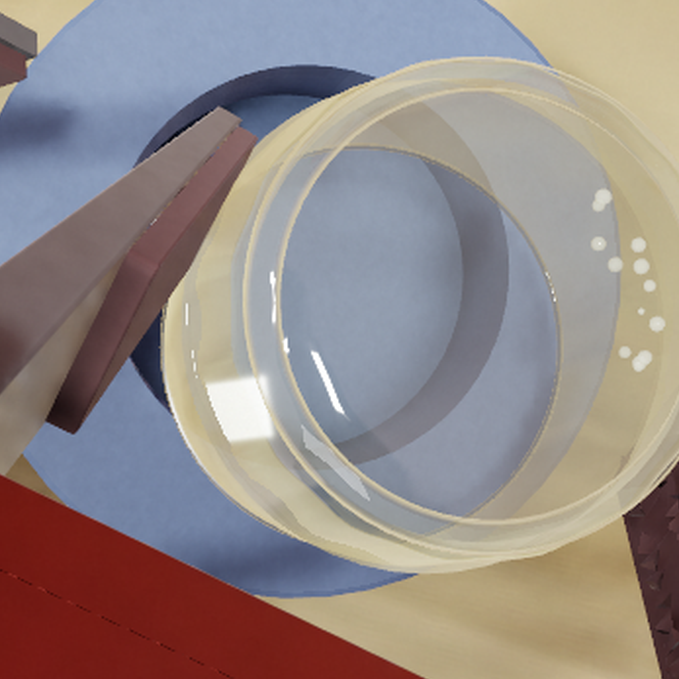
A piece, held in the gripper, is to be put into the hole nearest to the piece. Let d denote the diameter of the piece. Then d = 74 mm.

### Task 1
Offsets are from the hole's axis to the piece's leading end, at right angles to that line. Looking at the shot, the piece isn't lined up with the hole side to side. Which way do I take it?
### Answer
Left
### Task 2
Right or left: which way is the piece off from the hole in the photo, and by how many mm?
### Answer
Right, 7.8 mm
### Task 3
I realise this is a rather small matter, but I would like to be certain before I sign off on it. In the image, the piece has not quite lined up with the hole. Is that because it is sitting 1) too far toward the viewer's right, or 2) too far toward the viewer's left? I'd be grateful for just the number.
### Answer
1
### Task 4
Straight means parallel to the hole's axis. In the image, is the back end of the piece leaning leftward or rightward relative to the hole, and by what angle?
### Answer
Leftward, 2°
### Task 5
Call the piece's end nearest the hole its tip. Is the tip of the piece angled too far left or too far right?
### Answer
Too far right
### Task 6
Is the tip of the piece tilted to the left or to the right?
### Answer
The tip is tilted to the right.
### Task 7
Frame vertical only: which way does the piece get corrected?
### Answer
Toward the top
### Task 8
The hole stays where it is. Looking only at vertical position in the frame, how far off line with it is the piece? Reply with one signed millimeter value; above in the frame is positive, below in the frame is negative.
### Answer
-14.1 mm
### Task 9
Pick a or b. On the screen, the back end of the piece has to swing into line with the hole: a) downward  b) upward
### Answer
a
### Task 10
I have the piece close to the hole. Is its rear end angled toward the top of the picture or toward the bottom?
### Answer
Top
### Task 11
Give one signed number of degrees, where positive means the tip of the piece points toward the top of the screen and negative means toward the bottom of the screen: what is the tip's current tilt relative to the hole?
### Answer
-5
